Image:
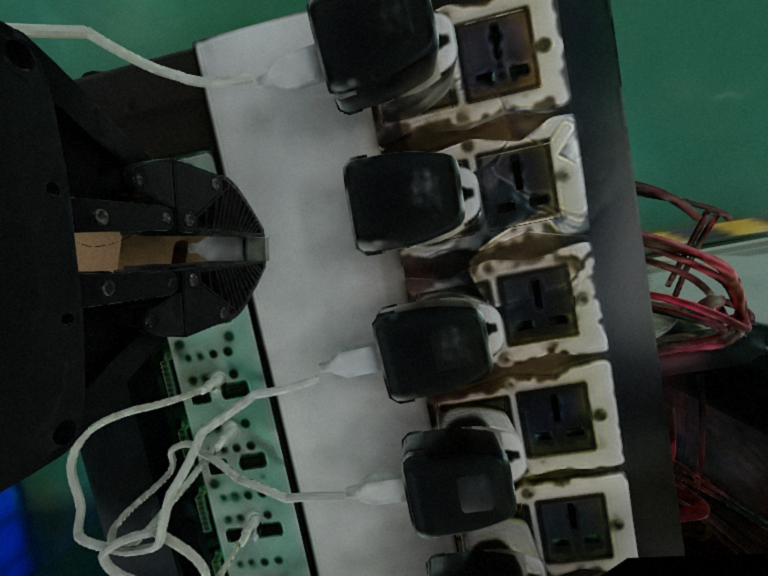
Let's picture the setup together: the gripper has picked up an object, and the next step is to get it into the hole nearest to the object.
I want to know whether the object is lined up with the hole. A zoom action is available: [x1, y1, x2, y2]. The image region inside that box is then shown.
[160, 170, 310, 320]
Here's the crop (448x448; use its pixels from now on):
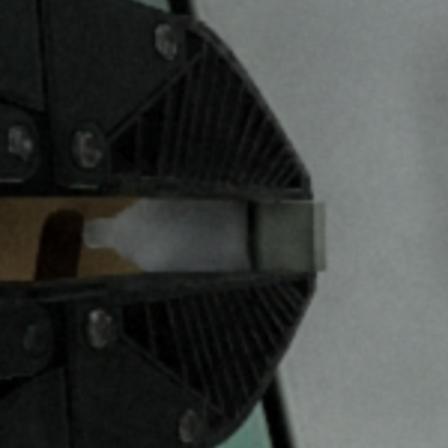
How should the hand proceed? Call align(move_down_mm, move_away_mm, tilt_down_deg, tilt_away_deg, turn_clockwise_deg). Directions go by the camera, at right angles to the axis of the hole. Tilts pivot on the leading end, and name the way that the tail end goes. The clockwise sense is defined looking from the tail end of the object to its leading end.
align(7.3, -3.1, 12, 7, 0)
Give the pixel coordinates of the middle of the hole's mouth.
(57, 267)
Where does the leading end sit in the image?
(91, 233)
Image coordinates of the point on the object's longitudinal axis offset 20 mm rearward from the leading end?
(196, 235)
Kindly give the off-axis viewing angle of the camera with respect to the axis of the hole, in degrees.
59
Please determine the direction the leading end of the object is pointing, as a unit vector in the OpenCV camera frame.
[-0.99, -0.03, 0.12]
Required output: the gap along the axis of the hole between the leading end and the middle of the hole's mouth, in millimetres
2.4
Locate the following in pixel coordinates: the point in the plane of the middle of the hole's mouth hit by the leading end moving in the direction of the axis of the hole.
(78, 230)
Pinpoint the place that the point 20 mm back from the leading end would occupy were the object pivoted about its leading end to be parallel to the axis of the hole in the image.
(199, 260)
